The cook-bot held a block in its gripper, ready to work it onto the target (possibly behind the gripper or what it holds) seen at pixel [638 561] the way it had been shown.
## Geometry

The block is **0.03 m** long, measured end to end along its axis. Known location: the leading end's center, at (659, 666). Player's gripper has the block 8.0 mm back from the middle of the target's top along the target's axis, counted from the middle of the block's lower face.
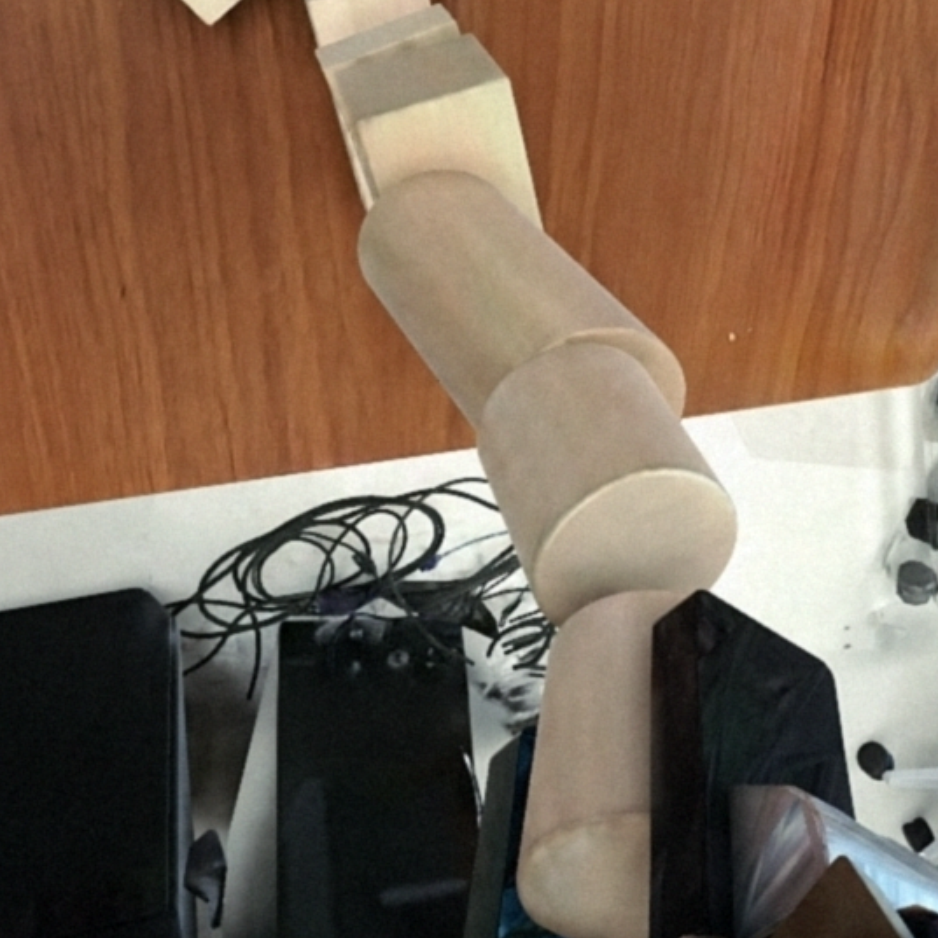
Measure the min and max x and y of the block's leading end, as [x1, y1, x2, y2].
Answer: [548, 586, 773, 738]
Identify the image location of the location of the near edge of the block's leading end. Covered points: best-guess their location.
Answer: (626, 588)
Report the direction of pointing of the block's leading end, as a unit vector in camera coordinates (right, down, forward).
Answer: [0.09, -0.53, 0.84]
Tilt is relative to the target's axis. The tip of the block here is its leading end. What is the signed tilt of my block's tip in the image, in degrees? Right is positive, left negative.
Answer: 22°
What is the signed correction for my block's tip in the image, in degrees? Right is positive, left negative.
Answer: -22°
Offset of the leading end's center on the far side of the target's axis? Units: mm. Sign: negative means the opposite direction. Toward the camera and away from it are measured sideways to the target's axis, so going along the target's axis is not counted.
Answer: +10.5
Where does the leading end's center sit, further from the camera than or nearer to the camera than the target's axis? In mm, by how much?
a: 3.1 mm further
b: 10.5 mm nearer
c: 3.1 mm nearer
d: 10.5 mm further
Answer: d
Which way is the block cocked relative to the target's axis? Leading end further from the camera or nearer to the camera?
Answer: Further
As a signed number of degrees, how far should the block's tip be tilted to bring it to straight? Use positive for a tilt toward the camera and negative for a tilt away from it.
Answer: +9°
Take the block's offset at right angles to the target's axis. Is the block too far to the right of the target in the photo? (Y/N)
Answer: N
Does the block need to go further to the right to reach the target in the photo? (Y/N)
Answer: Y
